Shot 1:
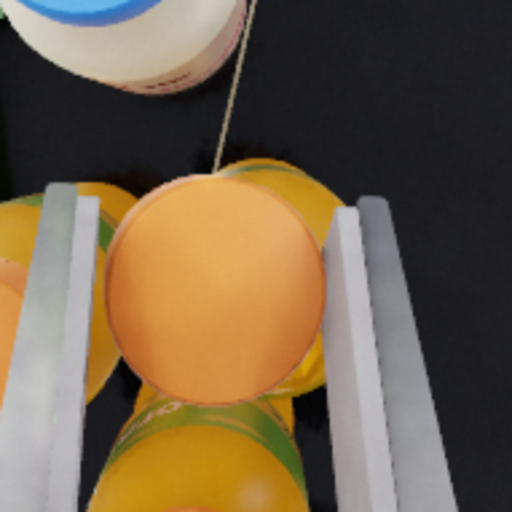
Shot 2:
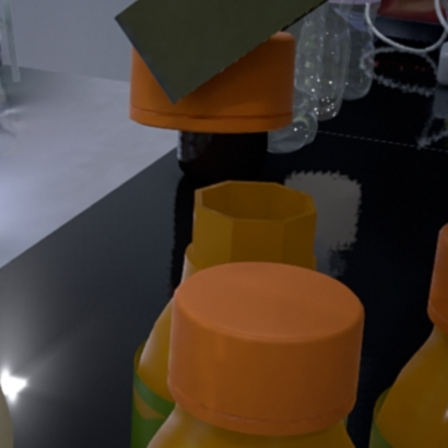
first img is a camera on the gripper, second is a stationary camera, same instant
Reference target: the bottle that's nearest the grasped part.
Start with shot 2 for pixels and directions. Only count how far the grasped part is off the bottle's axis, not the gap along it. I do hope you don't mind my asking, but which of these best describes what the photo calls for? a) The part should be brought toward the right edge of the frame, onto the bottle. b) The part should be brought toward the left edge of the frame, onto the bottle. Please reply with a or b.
a

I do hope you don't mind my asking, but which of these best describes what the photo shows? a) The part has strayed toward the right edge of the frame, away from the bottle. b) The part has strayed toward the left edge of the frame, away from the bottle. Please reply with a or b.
b

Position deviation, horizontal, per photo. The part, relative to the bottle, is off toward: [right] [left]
Left

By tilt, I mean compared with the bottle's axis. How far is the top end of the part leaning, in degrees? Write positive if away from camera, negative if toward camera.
+8°

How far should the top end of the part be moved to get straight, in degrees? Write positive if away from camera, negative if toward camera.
-8°

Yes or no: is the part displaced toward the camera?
Yes
